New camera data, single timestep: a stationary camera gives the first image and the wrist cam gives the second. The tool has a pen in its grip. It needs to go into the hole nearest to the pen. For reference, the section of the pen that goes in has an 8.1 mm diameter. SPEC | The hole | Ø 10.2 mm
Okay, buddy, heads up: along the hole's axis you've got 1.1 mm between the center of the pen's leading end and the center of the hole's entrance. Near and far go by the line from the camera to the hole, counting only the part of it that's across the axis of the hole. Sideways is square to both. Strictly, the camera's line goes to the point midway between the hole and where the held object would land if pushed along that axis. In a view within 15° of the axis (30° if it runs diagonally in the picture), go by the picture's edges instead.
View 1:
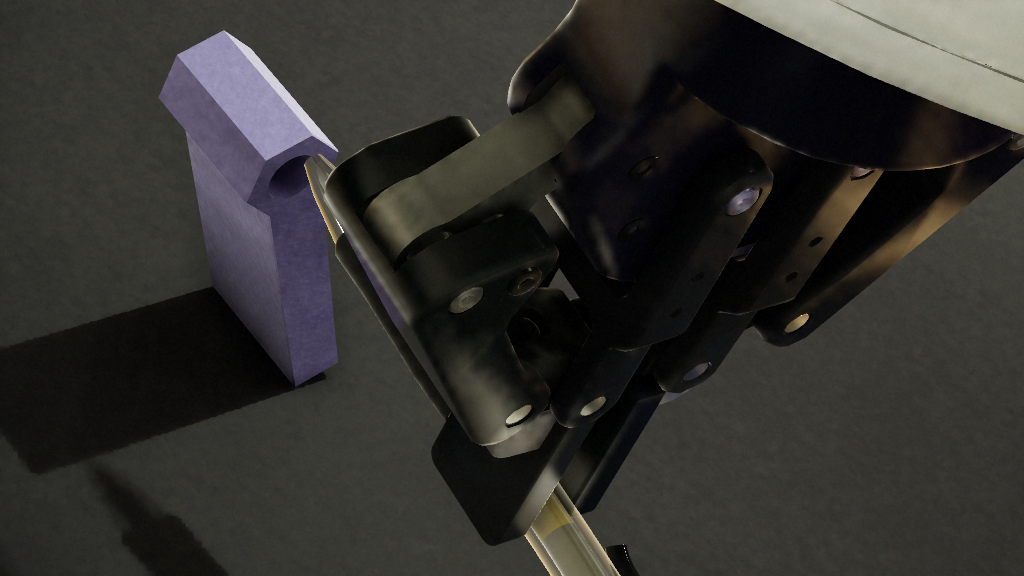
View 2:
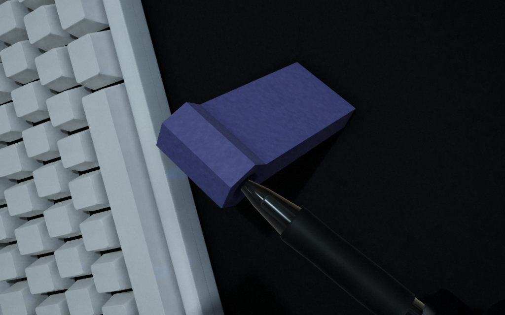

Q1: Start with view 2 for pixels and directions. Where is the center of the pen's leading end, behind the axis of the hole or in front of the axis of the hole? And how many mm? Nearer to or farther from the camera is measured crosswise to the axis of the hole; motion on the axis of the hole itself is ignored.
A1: in front, 4.9 mm
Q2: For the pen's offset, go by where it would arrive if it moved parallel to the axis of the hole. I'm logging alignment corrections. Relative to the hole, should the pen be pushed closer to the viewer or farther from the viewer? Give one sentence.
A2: It should be pushed farther from the viewer.
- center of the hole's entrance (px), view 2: (245, 186)
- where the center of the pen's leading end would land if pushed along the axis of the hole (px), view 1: (309, 156)
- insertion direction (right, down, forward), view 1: [-0.57, -0.65, 0.50]
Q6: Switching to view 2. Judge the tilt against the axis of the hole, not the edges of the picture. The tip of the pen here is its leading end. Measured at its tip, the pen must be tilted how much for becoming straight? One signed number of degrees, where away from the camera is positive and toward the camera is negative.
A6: +9°
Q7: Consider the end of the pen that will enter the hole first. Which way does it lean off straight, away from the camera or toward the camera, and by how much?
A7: Toward the camera, 9°
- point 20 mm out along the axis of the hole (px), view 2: (294, 231)
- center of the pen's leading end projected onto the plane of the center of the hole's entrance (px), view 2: (242, 182)
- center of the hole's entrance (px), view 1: (292, 177)
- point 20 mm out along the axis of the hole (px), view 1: (354, 250)
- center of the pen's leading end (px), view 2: (244, 184)
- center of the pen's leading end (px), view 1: (313, 160)
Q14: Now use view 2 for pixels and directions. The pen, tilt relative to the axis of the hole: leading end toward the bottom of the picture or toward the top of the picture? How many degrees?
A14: down, 5°
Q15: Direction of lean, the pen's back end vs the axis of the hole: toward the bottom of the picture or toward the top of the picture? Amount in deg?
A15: up, 5°
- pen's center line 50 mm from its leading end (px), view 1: (458, 381)
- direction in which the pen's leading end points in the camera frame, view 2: [-0.78, -0.61, 0.16]
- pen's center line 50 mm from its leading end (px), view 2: (387, 296)
